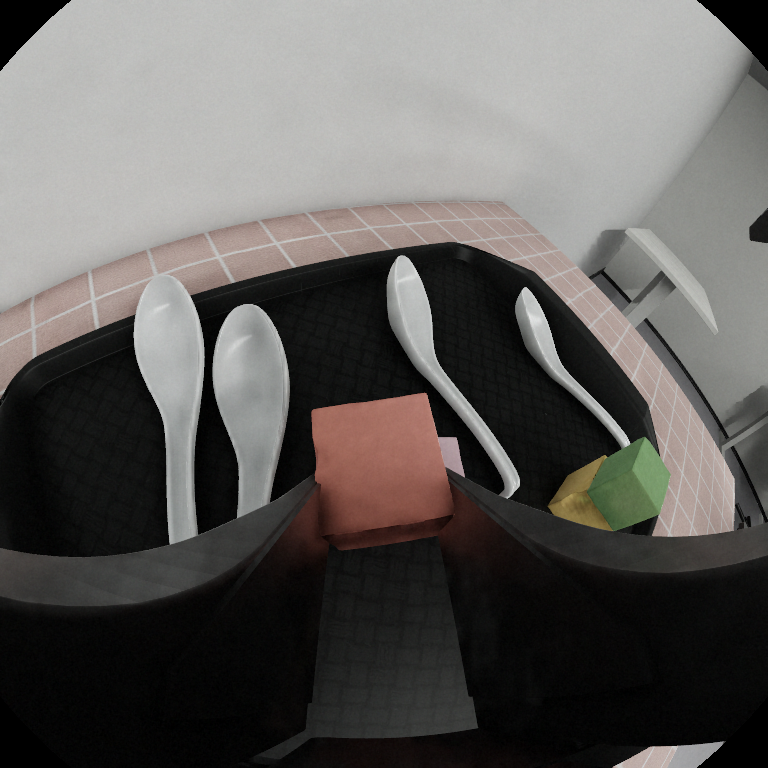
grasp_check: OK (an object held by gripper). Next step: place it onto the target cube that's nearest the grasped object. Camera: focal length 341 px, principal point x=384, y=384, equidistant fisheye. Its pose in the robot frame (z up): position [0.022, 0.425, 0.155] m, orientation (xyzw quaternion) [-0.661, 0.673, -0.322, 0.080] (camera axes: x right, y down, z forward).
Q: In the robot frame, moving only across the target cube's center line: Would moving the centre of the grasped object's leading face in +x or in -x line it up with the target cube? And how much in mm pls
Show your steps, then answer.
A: Move right ≈ 22.3 mm, along [-0.12, -0.99, 0.00]
Move down in the image ≈ -12.3 mm, along [-0.99, 0.12, 0.00]
x: 22.3 × -0.12 + -12.3 × -0.99 = 9.5 mm
Final answer: 9.5 mm +x

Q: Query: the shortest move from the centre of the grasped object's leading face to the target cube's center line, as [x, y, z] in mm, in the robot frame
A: [9.5, -23.7, 0.0]

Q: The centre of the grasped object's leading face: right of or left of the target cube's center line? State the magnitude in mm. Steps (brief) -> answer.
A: Leading end at x=381, y=492, target cube at x=428, y=473
Gap along the axis ≈ 8.8 mm
Pushed straight on, it lands at x=374, y=498
Its miss has a component of 55.0 px left
Scale that way ≈ 2.46 px/mm
Offset = 55.0 / 2.46 = 22.4 mm
Final answer: 22.4 mm left

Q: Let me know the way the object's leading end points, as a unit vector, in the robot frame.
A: [-0.04, -0.35, -0.94]

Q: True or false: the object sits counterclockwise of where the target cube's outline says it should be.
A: True.

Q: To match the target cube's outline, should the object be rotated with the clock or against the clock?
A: with

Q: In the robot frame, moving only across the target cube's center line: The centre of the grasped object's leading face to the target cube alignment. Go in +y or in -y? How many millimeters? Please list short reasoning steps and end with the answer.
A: Move right ≈ 22.3 mm, along [-0.12, -0.99, 0.00]
Move down in the image ≈ -12.3 mm, along [-0.99, 0.12, 0.00]
y: 22.3 × -0.99 + -12.3 × 0.12 = -23.6 mm
Final answer: 23.6 mm -y

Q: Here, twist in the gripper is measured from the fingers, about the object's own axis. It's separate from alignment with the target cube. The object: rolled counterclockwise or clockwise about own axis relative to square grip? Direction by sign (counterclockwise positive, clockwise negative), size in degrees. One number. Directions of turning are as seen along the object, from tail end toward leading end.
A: 7

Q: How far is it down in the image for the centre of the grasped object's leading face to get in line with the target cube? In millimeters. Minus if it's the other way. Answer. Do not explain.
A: -12.3

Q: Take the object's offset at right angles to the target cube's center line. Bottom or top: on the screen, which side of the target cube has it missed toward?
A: bottom

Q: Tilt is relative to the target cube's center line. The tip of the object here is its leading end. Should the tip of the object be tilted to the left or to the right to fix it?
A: The tip should be tilted to the left.

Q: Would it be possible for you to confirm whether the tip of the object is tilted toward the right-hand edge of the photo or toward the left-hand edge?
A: It is tilted toward the right-hand edge.
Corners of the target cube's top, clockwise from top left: x=382, y=434, x=456, y=435, x=472, y=510, x=393, y=517
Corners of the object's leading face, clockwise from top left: x=328, y=451, x=419, y=437, x=441, y=535, x=339, y=551
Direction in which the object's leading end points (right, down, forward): [0.03, 0.56, 0.83]
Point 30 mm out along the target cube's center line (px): x=466, y=443
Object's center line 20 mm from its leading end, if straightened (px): x=403, y=474
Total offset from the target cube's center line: 25.5 mm
